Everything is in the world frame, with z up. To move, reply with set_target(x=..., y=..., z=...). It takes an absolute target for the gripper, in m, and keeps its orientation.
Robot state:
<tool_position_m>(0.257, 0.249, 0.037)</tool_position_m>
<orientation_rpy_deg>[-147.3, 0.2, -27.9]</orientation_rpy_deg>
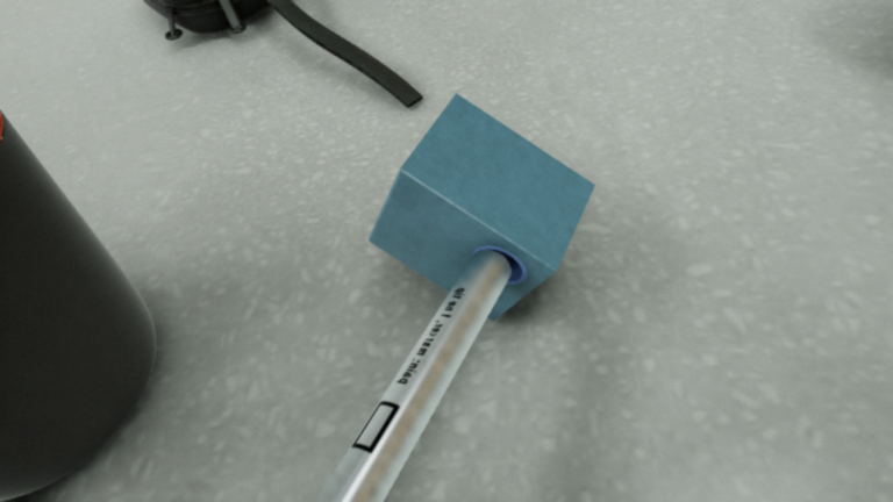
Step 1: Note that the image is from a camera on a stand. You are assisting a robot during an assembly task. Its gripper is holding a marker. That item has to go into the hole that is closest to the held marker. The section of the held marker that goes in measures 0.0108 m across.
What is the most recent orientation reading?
[-147.3, 0.2, -27.9]
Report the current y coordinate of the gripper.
0.249
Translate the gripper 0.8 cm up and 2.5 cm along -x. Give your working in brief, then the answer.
Now at (0.257, 0.249, 0.037)
Move by (-0.025, 0.000, 0.008)
x: 0.257 - 0.025 = 0.232
y: 0.249 + 0.000 = 0.249
z: 0.037 + 0.008 = 0.045
Answer: set_target(x=0.232, y=0.249, z=0.045)
